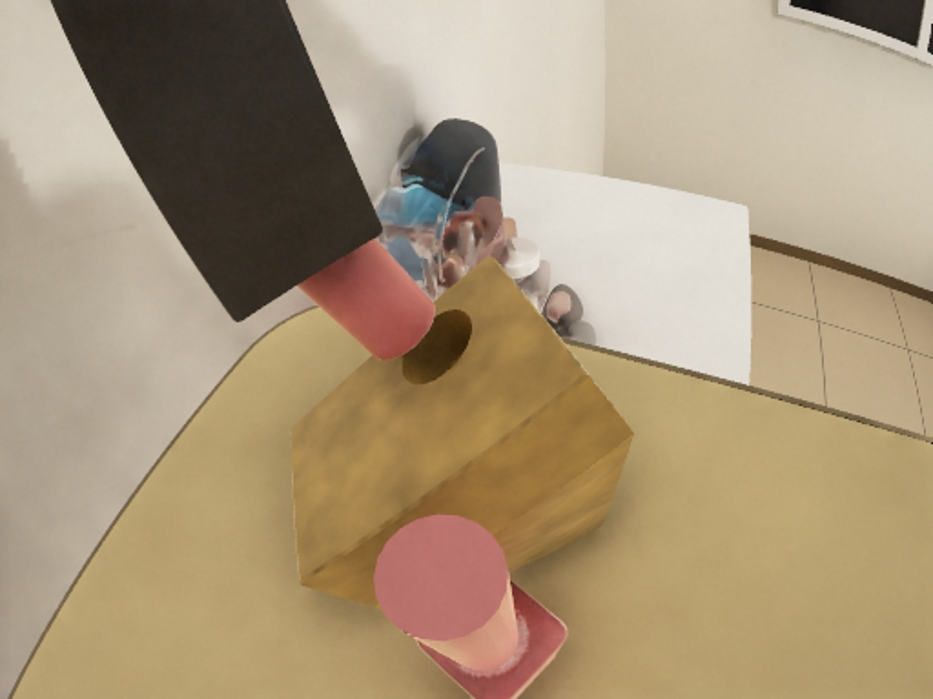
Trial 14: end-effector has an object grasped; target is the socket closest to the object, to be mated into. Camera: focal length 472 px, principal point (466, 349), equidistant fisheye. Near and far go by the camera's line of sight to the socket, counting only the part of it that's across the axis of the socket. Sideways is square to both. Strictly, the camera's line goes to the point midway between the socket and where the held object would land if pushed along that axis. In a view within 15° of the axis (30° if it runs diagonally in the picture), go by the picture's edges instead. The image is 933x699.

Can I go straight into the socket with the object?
Not yet. Tilt the object's back end 4° down in the image, pivoting on its leading end. Shift the object 1.7 mm up in the image. Then guide it straight in.

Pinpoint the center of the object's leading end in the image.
(406, 331)

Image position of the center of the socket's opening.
(435, 345)

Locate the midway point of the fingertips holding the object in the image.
(278, 229)

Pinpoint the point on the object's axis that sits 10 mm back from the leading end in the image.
(373, 297)

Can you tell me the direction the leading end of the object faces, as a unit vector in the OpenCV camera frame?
[0.52, 0.59, 0.62]

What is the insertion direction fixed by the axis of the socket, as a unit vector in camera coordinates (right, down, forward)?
[0.58, 0.54, 0.61]

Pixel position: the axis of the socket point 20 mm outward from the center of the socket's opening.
(365, 284)

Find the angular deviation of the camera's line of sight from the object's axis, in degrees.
58

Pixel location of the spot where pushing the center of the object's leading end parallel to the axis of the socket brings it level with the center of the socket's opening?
(430, 352)
